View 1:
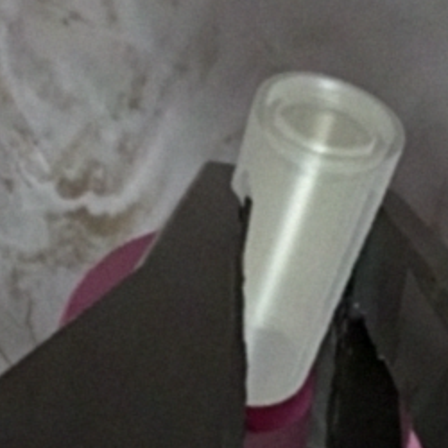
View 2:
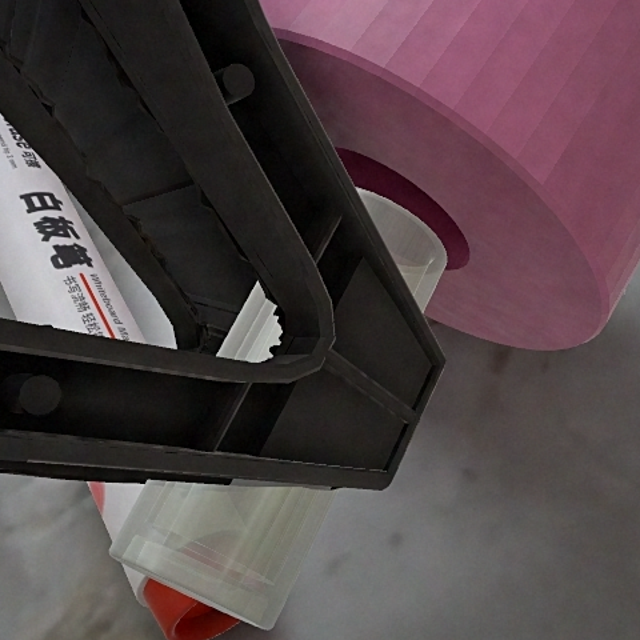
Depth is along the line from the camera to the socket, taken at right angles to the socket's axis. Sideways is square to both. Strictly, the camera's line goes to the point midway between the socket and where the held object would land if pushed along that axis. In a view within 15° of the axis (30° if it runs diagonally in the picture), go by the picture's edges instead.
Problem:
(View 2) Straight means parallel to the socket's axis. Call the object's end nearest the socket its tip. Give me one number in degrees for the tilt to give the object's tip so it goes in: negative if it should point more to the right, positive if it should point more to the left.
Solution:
-6°
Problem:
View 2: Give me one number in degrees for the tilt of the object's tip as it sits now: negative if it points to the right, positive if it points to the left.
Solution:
+6°
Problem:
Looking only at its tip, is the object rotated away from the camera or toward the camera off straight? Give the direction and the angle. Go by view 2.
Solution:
Away from the camera, 3°
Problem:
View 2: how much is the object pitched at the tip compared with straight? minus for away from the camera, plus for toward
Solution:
-3°
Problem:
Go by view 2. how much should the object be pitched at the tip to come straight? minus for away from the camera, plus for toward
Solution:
+3°
